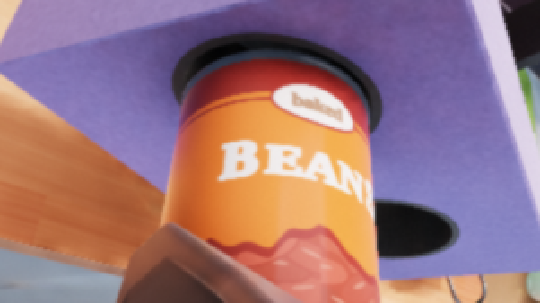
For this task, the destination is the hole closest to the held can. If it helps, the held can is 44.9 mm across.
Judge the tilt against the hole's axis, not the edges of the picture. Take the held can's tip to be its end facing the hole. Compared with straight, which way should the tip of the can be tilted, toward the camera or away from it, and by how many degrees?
Toward the camera, 8°

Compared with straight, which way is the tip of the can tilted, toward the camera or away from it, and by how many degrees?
Away from the camera, 8°

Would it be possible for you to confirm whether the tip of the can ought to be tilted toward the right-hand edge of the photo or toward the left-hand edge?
It ought to be tilted toward the right-hand edge.

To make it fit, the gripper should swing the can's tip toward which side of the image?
Right
